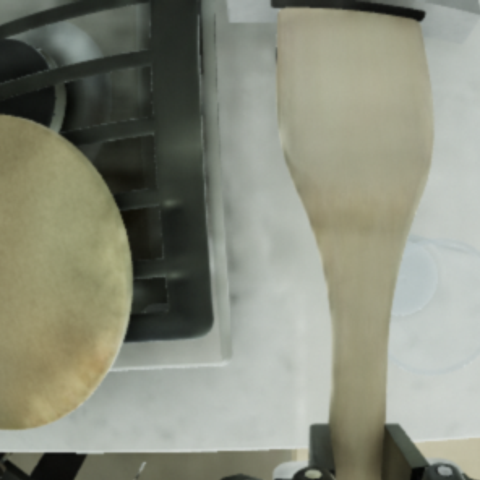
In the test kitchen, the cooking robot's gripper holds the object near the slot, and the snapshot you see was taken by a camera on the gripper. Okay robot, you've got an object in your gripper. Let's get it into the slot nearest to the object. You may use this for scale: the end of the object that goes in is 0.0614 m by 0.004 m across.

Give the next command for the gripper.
Swing the object's tail end 7° toward the viewer, pivoting on its leading end. Then push it straight in.
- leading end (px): (350, 11)
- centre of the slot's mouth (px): (349, 6)
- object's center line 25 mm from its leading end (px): (353, 57)
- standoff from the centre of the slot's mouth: 3 mm
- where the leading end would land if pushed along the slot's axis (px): (349, 6)
